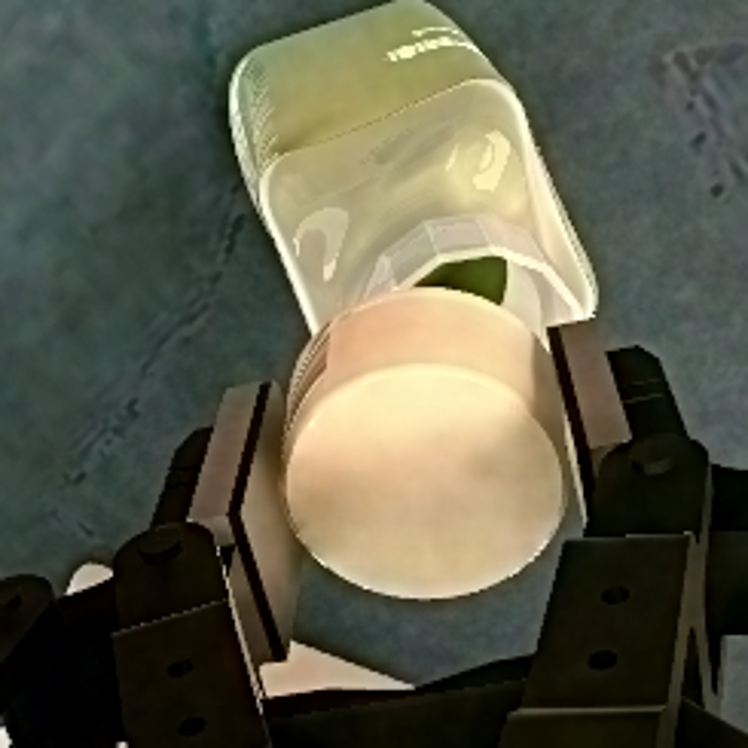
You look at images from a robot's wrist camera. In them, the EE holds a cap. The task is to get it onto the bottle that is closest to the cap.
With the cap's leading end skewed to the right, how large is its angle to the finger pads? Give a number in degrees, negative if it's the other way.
2
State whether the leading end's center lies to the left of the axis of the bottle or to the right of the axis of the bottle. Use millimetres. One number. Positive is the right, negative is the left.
-10
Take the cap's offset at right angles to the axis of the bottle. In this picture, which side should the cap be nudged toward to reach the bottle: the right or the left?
It should be nudged toward the right.
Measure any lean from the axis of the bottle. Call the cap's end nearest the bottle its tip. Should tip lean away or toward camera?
away
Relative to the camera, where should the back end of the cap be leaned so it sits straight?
Toward the camera
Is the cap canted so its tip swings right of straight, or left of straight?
Right
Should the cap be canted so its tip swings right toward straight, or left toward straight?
Left
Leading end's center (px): [425, 409]
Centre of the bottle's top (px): [479, 350]
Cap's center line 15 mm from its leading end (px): [424, 470]
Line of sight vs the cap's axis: 32°
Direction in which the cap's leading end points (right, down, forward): [0.04, -0.49, 0.87]
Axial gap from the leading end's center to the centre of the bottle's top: 14 mm
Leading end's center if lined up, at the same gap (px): [493, 388]
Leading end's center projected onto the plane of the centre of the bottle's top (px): [414, 370]
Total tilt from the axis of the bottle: 10°
